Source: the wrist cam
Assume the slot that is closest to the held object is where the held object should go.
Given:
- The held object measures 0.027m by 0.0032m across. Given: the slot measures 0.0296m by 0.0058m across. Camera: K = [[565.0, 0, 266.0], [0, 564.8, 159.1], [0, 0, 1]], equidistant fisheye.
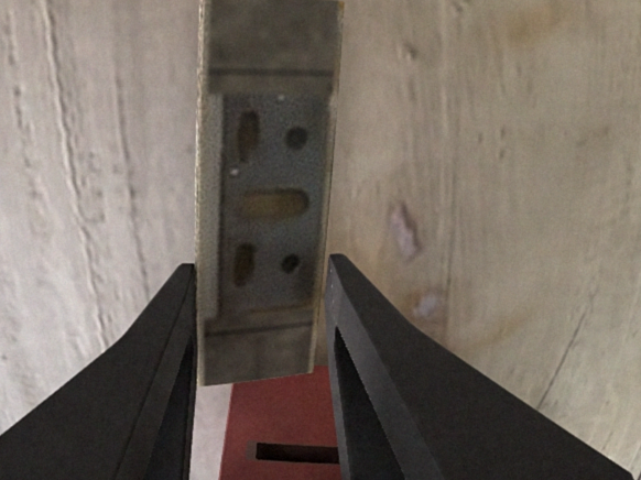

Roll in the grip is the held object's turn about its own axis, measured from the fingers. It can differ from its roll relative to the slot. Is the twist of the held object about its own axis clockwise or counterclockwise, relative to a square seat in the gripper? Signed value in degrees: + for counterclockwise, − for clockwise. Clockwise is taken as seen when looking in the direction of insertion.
15

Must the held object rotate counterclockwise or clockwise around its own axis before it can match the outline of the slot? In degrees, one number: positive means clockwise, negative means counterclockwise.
18

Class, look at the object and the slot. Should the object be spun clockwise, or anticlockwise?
clockwise

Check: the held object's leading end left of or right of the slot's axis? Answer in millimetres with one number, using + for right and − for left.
-17.0

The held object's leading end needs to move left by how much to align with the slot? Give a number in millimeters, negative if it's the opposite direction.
-17.0

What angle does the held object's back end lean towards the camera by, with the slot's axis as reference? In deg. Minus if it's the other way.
-1

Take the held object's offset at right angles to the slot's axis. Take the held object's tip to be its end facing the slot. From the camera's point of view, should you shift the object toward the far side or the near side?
The near side

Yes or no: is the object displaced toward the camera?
No

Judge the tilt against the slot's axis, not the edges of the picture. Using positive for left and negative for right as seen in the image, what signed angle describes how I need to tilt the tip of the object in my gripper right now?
2°

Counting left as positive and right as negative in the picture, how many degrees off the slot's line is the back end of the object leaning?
2°
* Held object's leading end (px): (255, 376)
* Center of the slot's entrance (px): (320, 454)
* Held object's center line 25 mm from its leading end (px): (260, 280)
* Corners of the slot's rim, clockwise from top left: (256, 442), (381, 448), (384, 464), (255, 459)
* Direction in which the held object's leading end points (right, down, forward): [-0.05, 0.97, 0.26]
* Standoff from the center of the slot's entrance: 15.6 mm
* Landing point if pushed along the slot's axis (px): (251, 425)
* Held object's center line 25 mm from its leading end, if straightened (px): (263, 282)
